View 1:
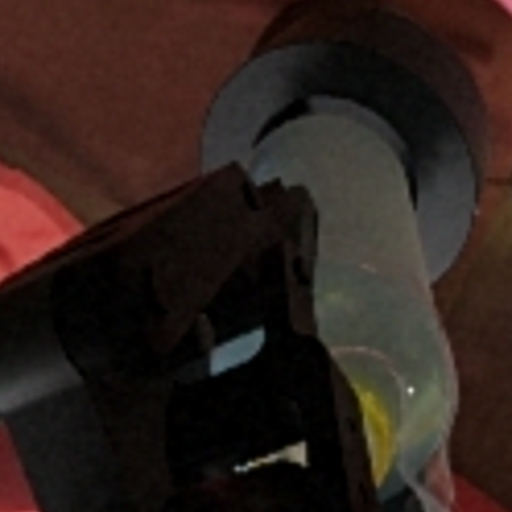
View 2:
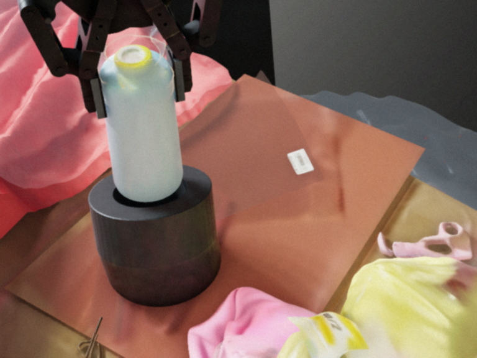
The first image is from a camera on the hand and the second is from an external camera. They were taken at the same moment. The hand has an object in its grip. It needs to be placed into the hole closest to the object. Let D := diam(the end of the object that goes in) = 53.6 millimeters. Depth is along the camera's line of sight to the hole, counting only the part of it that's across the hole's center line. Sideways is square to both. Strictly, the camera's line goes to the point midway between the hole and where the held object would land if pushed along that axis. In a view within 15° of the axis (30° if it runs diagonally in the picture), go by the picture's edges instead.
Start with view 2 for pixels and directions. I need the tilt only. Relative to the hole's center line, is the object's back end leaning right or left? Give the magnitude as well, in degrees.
0°

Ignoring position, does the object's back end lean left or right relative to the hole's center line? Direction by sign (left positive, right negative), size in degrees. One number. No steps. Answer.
0

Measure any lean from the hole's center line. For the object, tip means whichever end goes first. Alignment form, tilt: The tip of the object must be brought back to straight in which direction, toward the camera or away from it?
The tip must be brought back 18° toward the camera.

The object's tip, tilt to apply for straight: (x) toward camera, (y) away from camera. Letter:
x
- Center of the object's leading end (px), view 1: (323, 191)
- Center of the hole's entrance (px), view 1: (331, 179)
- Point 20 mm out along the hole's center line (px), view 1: (312, 208)
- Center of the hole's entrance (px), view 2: (150, 189)
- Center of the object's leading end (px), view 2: (148, 179)
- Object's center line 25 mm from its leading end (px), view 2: (145, 155)
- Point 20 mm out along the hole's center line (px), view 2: (146, 166)
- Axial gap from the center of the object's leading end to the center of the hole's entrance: 8.9 mm
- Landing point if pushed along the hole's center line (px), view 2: (150, 189)
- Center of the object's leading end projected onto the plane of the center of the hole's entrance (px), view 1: (330, 179)
